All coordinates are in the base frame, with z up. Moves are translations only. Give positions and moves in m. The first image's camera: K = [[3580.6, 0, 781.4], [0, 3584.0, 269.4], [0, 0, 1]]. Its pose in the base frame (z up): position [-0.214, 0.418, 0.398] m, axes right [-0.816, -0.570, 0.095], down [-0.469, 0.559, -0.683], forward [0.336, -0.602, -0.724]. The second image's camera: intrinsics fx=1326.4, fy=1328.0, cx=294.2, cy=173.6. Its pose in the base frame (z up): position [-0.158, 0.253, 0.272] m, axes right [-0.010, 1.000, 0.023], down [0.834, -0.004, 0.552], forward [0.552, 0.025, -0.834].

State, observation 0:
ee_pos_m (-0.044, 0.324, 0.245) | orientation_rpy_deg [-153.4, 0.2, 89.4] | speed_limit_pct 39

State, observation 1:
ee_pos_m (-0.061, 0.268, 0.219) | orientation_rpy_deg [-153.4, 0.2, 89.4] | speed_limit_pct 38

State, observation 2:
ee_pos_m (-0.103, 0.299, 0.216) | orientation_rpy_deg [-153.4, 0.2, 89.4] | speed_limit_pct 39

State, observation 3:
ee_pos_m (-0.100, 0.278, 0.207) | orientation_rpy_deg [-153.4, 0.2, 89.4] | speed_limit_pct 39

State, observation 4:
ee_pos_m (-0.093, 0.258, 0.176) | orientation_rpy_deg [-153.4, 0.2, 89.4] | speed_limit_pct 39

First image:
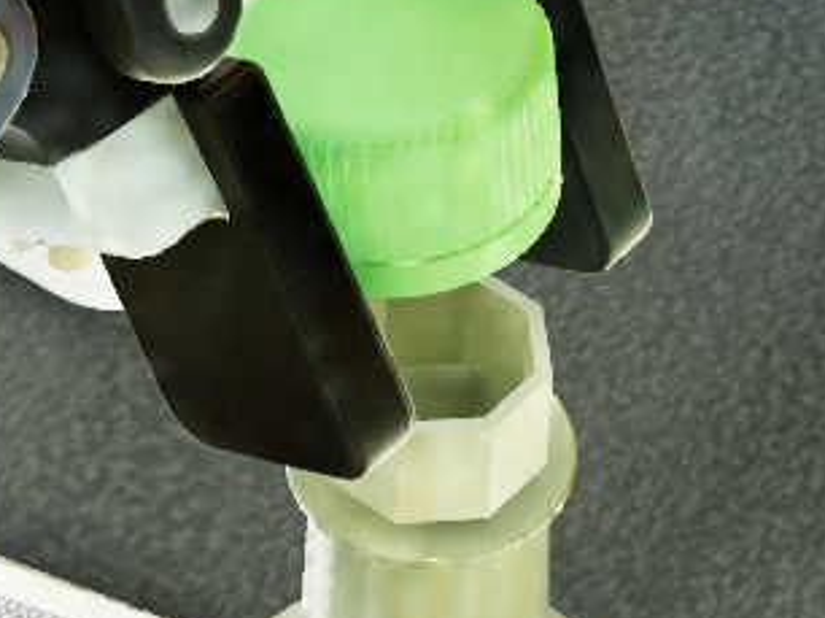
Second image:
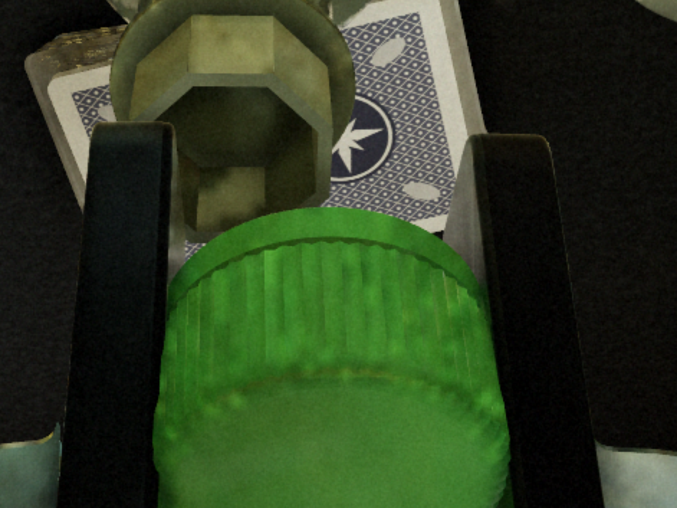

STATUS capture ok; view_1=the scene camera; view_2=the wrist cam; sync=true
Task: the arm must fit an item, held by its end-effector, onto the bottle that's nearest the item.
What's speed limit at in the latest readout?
39%
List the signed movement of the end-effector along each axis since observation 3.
(0.007, -0.020, -0.031)
